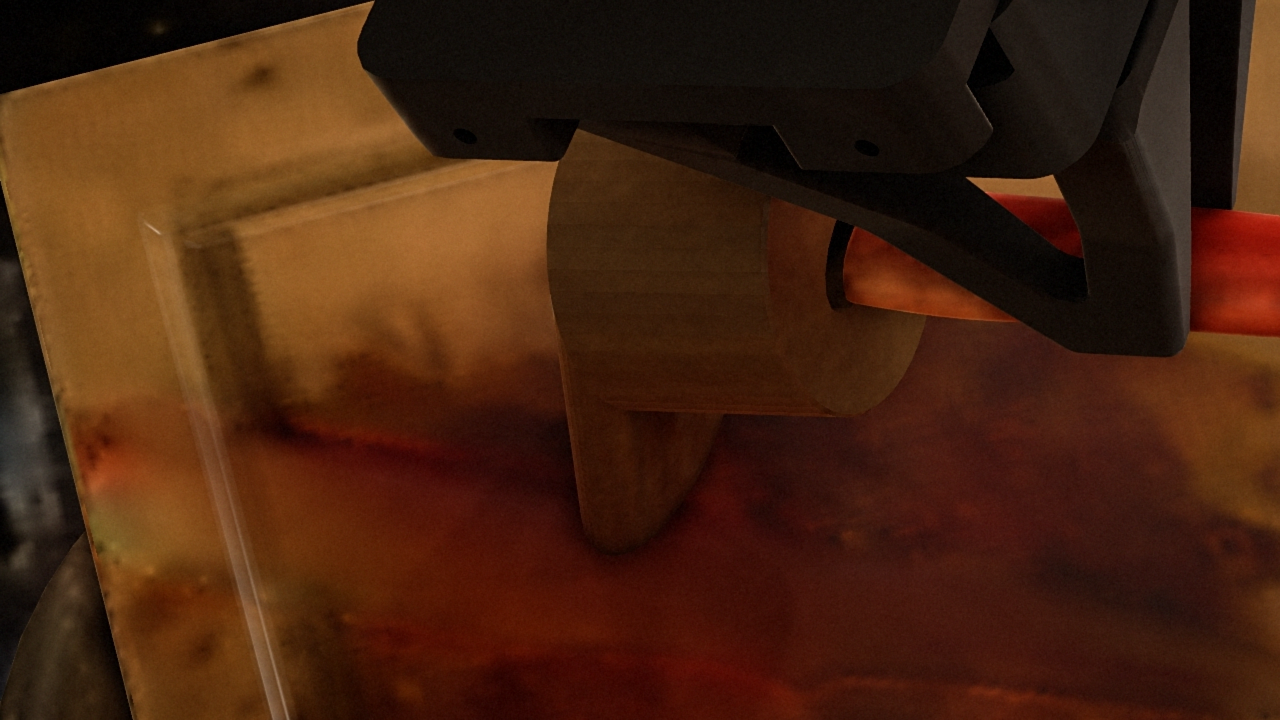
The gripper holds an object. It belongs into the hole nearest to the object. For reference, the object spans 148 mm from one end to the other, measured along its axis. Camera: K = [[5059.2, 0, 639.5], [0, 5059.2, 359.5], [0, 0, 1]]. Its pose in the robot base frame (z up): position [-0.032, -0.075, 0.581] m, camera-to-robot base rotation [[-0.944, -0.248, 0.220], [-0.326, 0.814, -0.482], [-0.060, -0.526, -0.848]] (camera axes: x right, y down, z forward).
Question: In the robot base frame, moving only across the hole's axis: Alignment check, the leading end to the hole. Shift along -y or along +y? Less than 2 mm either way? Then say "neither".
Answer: neither
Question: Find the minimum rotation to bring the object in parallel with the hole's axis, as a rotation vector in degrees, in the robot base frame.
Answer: [1, 2, 2]
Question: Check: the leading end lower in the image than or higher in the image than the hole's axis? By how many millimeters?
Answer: higher, 0.1 mm
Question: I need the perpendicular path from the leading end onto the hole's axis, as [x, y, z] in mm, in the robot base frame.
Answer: [0.0, 0.2, 0.1]
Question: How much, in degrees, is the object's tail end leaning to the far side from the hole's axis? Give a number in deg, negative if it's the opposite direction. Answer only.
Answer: +0.8
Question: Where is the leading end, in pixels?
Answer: [859, 245]
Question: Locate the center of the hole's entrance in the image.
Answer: [853, 246]
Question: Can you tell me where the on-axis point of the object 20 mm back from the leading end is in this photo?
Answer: [1012, 256]
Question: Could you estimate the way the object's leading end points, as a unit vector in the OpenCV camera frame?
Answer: [-0.85, -0.07, 0.52]
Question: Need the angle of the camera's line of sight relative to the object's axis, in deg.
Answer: 61.0°
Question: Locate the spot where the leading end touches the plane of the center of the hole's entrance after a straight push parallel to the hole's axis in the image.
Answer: [854, 245]
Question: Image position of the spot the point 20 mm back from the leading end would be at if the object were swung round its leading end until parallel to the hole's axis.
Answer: [1011, 247]
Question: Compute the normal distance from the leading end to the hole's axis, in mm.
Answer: 0.2 mm
